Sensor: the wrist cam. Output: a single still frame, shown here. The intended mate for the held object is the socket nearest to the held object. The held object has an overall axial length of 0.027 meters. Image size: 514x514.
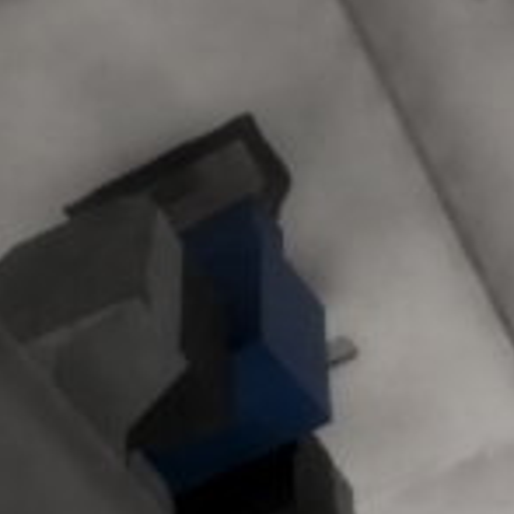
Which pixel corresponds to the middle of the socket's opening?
(187, 209)

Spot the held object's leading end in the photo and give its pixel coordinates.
(208, 253)

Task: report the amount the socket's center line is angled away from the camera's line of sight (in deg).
33

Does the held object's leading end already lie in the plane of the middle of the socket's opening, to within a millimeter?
No

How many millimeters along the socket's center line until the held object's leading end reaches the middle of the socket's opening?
4.7 mm

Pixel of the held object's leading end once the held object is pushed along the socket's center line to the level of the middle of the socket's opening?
(205, 228)

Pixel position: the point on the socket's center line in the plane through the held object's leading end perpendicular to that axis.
(189, 233)

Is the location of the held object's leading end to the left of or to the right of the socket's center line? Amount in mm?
1.8 mm right

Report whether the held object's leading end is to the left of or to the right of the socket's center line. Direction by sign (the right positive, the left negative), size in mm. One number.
1.8

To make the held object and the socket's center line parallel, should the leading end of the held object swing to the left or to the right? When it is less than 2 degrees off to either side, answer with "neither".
Left

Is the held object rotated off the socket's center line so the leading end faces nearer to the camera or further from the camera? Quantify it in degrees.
1 degree nearer

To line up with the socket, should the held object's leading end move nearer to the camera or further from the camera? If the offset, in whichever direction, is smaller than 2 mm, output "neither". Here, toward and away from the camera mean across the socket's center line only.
Nearer

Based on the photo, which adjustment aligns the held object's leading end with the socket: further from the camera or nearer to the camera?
Nearer

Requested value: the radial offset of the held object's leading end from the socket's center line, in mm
3.3
